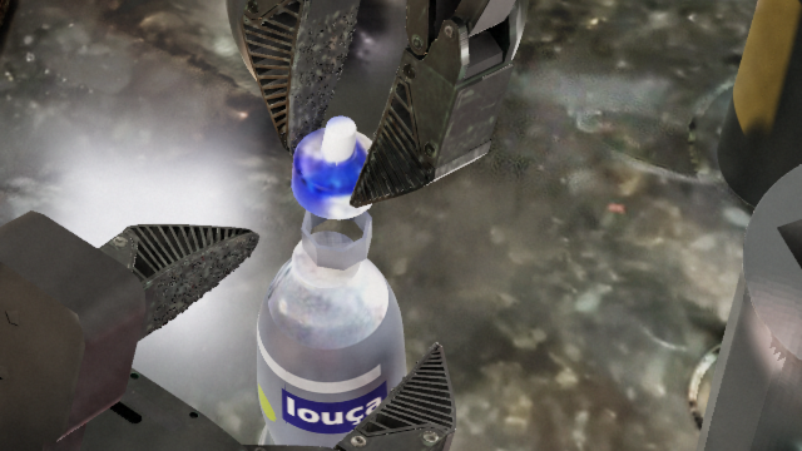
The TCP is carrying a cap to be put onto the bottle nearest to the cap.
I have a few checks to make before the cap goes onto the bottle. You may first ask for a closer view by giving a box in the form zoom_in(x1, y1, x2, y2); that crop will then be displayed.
zoom_in(200, 40, 410, 250)
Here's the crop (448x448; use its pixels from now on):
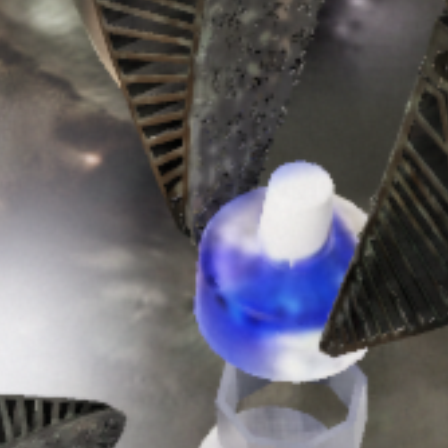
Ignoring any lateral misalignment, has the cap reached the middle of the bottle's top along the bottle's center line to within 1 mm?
no
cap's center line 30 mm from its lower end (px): [301, 187]
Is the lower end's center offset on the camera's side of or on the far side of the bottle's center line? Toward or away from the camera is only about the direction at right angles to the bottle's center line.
far side
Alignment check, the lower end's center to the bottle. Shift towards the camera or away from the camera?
towards
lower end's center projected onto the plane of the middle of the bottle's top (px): [289, 364]
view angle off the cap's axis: 41°
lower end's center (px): [287, 312]
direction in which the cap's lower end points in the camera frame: [-0.09, 0.63, 0.77]
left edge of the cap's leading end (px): [193, 310]
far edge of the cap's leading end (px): [283, 242]
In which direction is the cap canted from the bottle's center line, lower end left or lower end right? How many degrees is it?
left, 6°
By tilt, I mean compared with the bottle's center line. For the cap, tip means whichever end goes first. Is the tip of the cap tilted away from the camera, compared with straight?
No
